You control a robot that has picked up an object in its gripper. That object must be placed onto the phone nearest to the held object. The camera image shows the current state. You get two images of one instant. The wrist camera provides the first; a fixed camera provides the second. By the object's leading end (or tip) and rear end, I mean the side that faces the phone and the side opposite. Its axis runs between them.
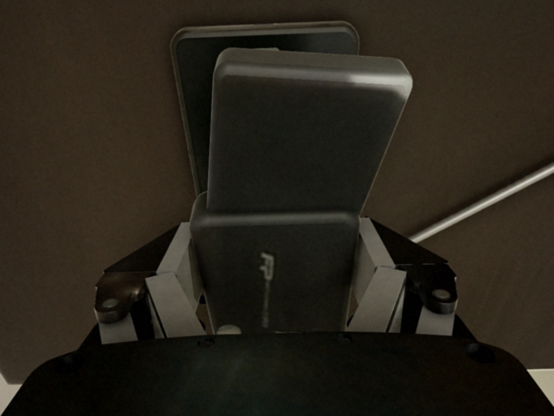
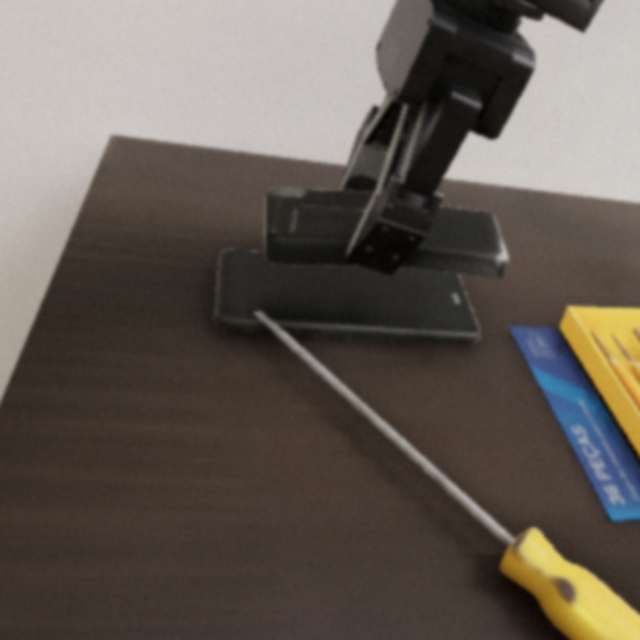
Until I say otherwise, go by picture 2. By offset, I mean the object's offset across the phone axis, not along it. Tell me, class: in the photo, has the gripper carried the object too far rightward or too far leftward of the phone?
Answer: It has carried it too far rightward.
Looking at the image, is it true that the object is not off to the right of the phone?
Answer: No
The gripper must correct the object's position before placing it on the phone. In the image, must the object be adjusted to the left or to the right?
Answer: To the left
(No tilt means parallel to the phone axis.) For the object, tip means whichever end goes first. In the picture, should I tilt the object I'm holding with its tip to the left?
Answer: Yes
